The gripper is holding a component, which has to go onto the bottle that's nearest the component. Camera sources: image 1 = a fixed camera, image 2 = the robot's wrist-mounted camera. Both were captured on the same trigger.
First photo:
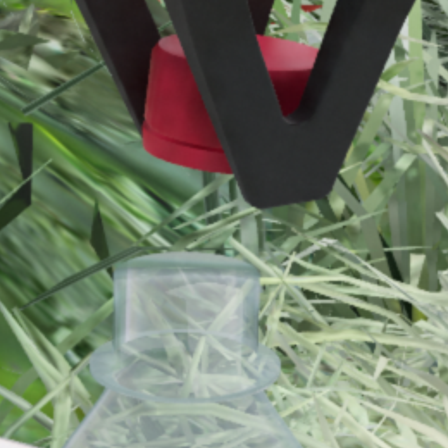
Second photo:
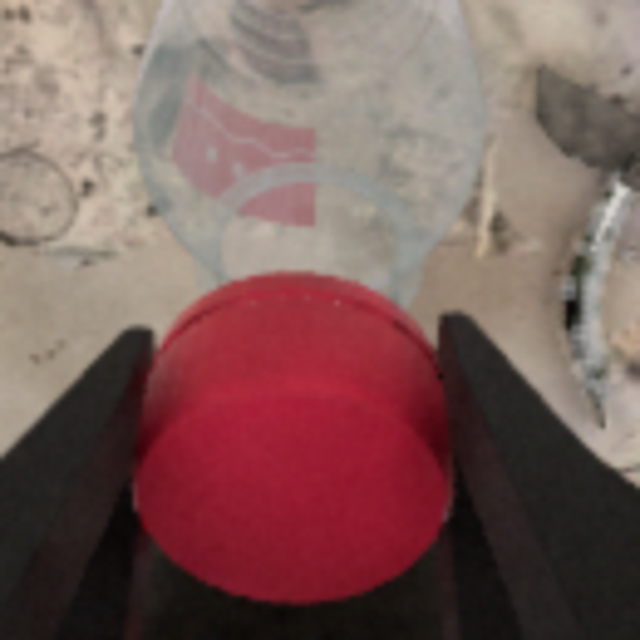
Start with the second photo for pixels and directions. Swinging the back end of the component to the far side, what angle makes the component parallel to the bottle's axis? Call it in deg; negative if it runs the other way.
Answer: 5
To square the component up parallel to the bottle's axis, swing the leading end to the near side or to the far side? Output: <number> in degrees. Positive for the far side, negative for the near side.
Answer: -5
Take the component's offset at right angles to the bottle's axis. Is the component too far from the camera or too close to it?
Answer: Too close to the camera, by 9 mm.
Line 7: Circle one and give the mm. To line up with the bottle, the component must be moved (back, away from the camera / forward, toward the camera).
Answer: Back, away from the camera, 9 mm
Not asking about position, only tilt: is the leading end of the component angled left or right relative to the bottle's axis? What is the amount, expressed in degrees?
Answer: right, 1°
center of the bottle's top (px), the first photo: (186,275)
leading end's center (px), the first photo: (235,152)
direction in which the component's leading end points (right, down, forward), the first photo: [-0.10, 0.96, 0.25]
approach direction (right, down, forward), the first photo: [-0.02, 0.95, 0.30]
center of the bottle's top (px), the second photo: (308,337)
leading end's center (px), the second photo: (296,393)
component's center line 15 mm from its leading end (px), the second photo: (291,487)
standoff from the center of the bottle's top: 20 mm
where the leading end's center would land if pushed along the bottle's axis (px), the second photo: (298,280)
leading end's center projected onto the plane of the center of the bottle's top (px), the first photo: (232,266)
